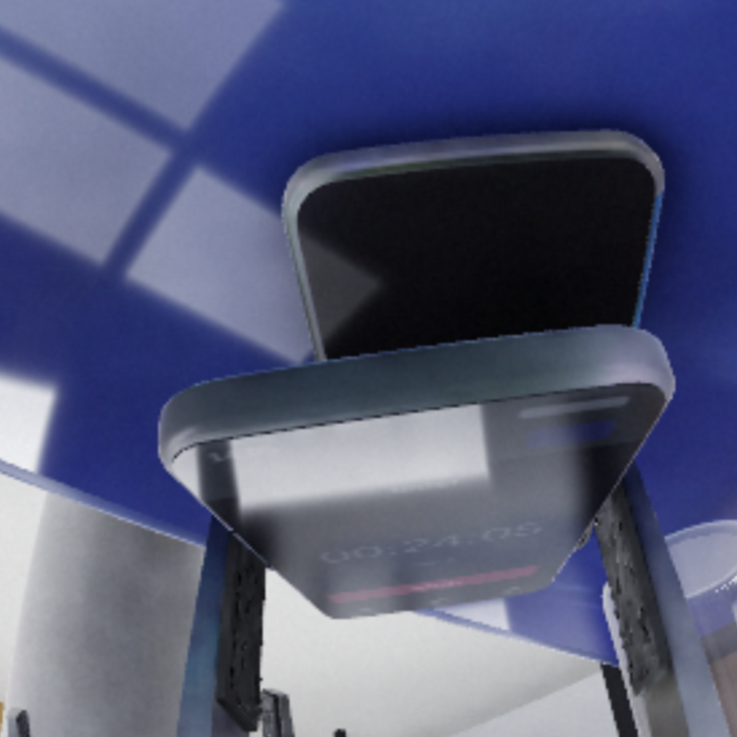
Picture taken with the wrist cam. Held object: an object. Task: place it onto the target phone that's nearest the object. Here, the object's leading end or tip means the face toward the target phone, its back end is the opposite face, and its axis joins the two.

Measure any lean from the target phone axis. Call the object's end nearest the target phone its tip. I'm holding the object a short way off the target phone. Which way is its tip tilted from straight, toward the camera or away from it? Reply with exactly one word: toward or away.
toward
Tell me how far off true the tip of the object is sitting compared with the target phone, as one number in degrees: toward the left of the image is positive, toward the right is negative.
-2°
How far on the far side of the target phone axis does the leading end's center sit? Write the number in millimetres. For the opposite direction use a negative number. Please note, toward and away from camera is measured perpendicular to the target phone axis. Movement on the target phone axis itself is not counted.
-7
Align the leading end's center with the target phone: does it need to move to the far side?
yes
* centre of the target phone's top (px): [483, 427]
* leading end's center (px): [427, 514]
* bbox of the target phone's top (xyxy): [275, 147, 673, 585]
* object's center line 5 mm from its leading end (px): [430, 534]
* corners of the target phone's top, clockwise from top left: [275, 181], [673, 147], [586, 554], [374, 585]
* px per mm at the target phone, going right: 3.7
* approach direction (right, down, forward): [-0.13, -0.77, 0.62]
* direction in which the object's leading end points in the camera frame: [-0.14, -0.91, 0.38]
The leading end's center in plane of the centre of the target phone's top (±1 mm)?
no
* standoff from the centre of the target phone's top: 29 mm
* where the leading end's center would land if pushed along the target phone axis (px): [413, 424]
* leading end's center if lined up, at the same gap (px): [505, 514]
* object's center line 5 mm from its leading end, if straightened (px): [430, 531]
